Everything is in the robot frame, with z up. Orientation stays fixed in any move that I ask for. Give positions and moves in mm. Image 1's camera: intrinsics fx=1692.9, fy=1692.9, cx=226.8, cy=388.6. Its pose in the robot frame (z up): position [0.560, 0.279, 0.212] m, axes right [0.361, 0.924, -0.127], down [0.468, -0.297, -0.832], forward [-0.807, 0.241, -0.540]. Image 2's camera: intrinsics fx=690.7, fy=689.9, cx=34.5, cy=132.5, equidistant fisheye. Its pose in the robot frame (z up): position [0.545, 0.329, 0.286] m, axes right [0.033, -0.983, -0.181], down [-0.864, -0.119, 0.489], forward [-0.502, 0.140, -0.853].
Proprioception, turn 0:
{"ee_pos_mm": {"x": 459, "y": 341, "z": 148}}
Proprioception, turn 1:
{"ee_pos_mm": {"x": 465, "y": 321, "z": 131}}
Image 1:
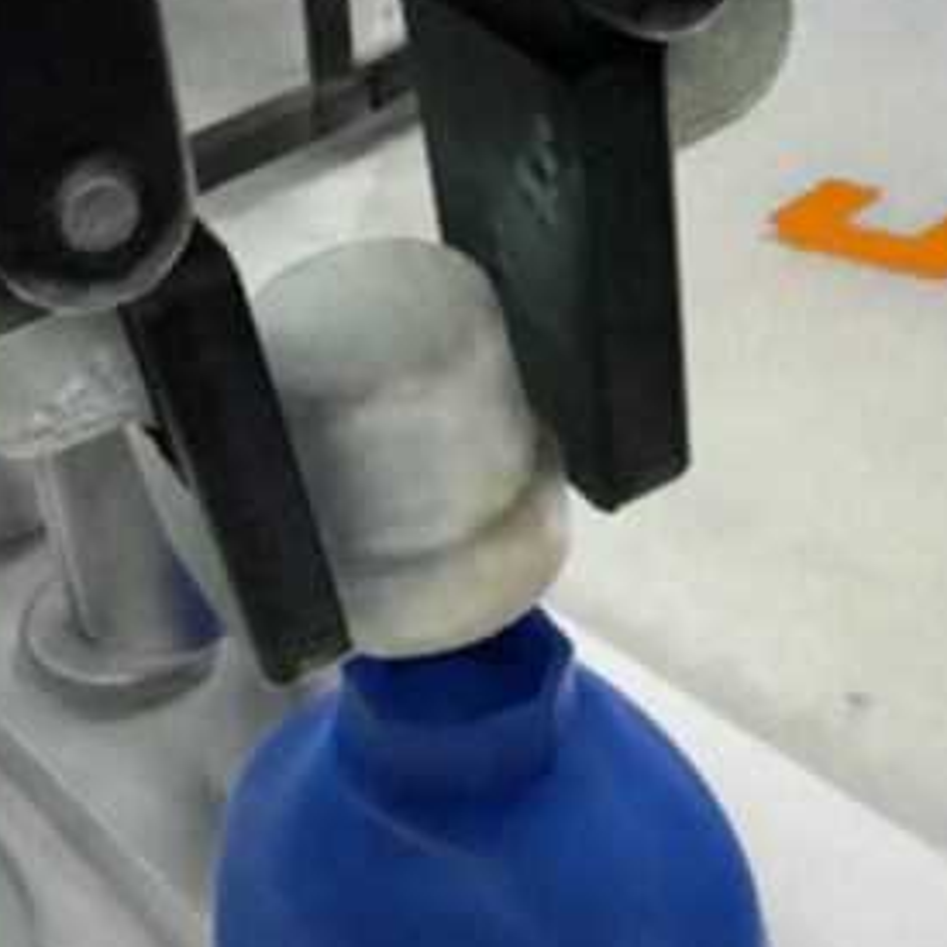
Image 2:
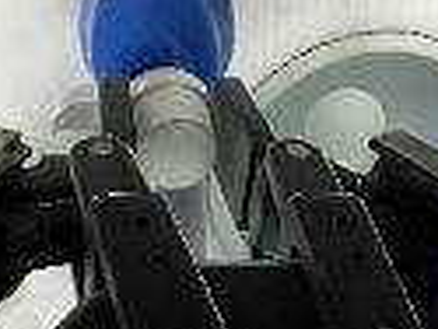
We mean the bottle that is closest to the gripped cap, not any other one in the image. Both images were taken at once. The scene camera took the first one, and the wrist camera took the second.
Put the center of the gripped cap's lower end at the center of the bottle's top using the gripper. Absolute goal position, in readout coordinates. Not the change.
{"x": 464, "y": 324, "z": 117}

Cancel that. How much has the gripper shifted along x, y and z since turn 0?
{"x": 6, "y": -20, "z": -17}

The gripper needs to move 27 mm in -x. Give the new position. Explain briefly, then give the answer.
Now at {"x": 465, "y": 321, "z": 131}
Move by {"x": -27, "y": 0, "z": 0}
x: 465 - 27 = 438
y: 321 + 0 = 321
z: 131 + 0 = 131
Final answer: {"x": 438, "y": 321, "z": 131}
